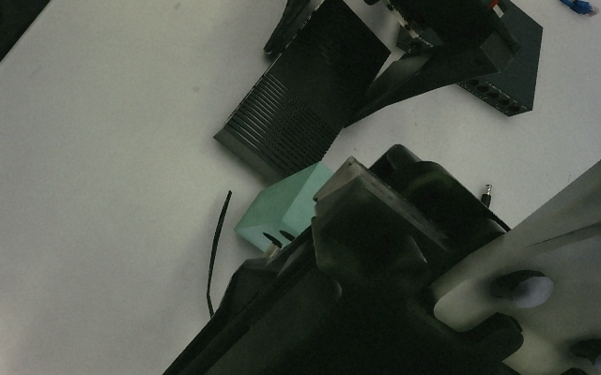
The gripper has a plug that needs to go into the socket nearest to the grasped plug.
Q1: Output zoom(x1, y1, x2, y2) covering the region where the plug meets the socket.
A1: zoom(240, 200, 340, 300)
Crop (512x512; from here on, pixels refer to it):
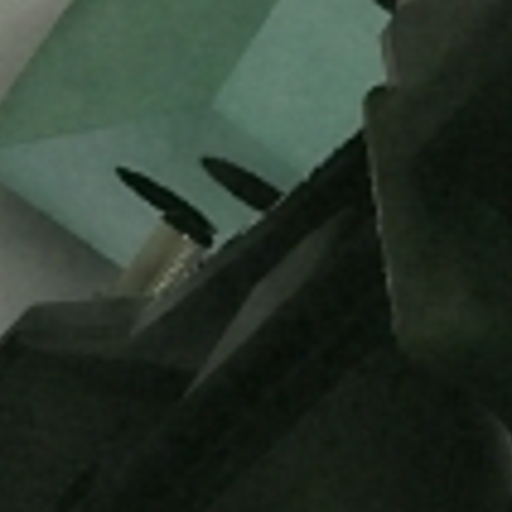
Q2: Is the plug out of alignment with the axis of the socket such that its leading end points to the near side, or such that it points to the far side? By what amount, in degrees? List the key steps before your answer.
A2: If it were straight, the plug would be seen about 79° from end-on
It's seen about 92° from end-on
Its tail end leans 92 - 79 = 13° to the far side, so its leading end points to the near side
Answer: 13° to the near side
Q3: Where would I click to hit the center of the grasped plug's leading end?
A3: (191, 224)
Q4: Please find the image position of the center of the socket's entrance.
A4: (259, 195)
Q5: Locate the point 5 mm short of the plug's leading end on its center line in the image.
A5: (161, 269)
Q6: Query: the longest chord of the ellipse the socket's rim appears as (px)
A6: 122
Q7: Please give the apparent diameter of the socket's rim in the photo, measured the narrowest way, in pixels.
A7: 26
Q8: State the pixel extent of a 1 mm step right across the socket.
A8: 10.7
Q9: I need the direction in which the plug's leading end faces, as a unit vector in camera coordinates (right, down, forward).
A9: [0.55, -0.83, 0.12]
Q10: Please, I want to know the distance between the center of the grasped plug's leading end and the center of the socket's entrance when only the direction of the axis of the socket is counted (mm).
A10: 5.8
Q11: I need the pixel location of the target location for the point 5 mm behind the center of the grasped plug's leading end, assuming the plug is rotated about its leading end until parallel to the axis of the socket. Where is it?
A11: (162, 269)
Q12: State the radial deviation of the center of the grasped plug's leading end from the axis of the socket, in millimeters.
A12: 3.9
